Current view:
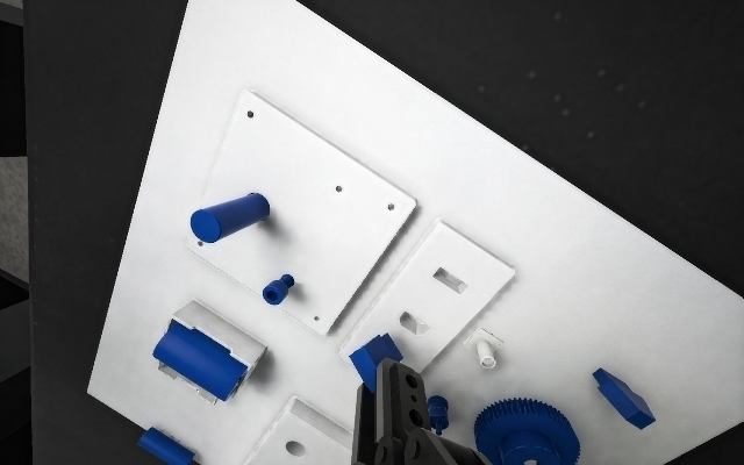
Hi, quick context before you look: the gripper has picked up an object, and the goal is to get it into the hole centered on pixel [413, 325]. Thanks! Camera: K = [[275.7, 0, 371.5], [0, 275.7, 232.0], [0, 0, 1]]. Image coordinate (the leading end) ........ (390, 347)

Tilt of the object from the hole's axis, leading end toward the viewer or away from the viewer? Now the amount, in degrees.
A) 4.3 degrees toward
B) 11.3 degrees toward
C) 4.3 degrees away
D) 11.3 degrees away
D
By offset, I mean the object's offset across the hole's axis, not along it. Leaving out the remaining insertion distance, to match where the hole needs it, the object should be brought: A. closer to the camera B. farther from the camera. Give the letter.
A
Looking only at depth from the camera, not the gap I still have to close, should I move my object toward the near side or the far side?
Toward the near side.
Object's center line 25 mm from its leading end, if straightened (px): (384, 382)
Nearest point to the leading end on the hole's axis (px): (412, 339)
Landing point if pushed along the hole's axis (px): (393, 332)
